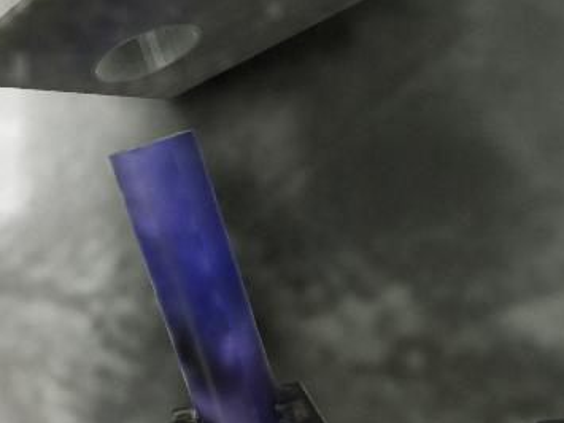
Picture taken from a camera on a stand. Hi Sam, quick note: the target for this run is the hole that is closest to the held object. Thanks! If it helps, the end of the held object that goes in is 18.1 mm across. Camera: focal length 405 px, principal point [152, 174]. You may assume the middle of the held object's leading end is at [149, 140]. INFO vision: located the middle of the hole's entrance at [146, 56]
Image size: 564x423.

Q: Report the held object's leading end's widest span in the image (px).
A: 90 px
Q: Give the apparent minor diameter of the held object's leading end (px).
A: 1 px
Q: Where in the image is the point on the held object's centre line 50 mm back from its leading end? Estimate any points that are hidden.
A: [230, 369]
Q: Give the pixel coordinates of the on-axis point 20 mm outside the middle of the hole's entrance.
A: [181, 151]
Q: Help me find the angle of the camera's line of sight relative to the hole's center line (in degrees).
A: 70.7°
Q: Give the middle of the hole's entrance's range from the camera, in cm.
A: 8.3 cm
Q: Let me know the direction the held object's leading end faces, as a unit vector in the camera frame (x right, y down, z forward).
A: [-0.33, -0.94, -0.08]
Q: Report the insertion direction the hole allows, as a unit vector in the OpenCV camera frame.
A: [-0.34, -0.94, 0.06]
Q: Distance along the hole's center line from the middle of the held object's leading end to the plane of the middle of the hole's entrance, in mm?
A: 16 mm
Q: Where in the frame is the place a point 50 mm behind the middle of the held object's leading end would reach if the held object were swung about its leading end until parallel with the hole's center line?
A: [239, 387]
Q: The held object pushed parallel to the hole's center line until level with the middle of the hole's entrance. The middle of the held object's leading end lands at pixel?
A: [123, 66]
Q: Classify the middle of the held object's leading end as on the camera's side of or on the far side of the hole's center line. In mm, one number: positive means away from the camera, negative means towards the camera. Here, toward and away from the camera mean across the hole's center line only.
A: 1
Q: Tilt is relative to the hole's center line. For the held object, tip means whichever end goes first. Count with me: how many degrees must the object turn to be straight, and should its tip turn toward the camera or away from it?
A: 8.3 degrees, away from the camera.
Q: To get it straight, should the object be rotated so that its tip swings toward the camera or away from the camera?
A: Away from the camera
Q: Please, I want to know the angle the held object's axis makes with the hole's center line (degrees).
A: 8.3°
